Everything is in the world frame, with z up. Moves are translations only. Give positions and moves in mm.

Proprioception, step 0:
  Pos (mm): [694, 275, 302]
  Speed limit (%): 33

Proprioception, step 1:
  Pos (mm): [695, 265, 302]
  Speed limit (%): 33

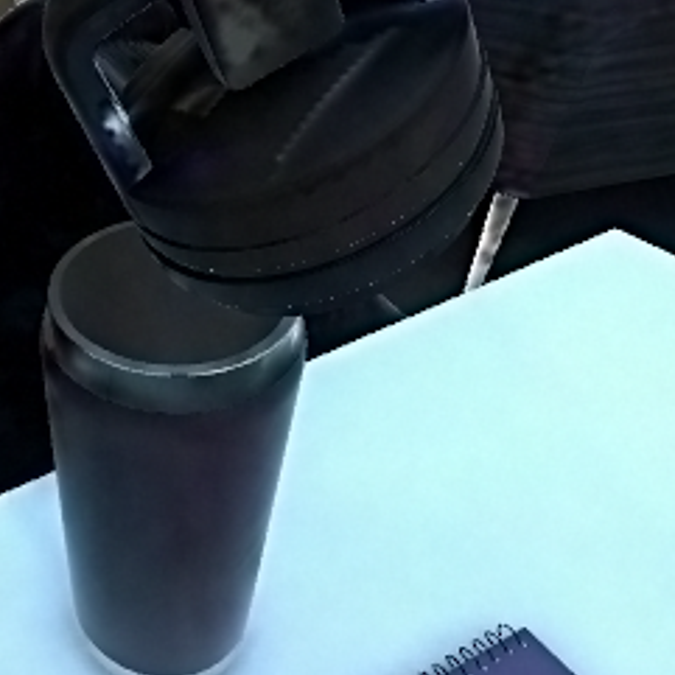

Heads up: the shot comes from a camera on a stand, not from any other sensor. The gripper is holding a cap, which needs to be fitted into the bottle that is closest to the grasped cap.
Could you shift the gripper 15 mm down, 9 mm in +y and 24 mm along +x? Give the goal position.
[719, 274, 287]
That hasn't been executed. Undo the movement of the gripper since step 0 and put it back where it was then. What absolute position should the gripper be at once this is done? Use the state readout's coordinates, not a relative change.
[694, 275, 302]
